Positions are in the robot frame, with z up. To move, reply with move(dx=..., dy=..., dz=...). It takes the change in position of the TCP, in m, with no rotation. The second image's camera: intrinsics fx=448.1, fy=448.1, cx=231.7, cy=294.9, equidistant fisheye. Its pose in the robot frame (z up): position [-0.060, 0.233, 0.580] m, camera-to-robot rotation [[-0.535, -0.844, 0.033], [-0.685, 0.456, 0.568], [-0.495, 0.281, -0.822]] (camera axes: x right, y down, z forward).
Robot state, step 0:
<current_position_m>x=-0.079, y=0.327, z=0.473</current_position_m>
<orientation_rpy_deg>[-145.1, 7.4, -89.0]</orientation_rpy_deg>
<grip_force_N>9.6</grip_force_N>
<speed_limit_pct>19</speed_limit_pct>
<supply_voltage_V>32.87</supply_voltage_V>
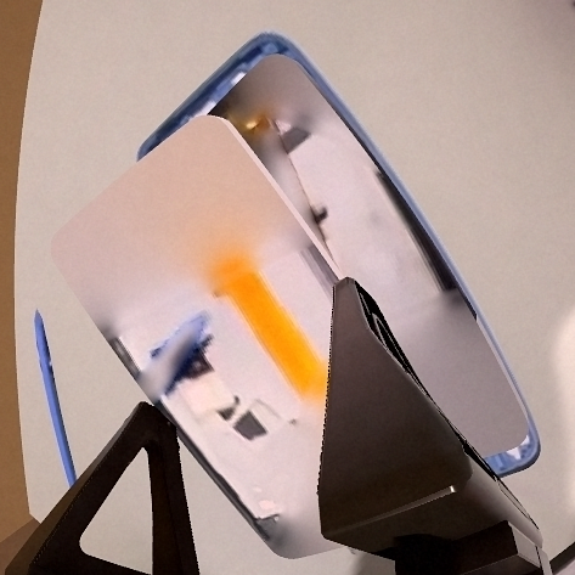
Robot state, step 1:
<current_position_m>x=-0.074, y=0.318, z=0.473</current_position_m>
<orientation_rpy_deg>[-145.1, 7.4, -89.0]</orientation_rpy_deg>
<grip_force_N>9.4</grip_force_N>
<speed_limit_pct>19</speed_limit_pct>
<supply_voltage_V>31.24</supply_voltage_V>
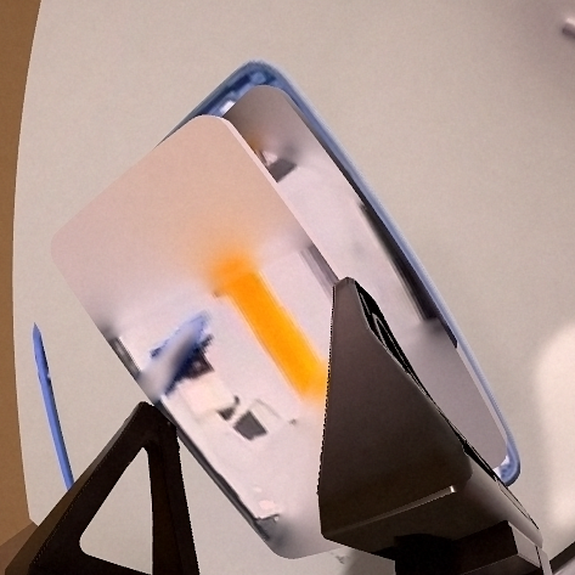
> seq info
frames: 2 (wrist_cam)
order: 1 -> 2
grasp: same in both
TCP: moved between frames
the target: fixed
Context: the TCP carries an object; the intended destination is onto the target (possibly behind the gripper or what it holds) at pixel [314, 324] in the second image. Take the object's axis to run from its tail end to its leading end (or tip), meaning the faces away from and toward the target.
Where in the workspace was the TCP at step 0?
x=-0.079, y=0.327, z=0.473
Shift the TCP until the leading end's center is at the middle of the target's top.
move(dx=0.001, dy=-0.018, dz=-0.015)
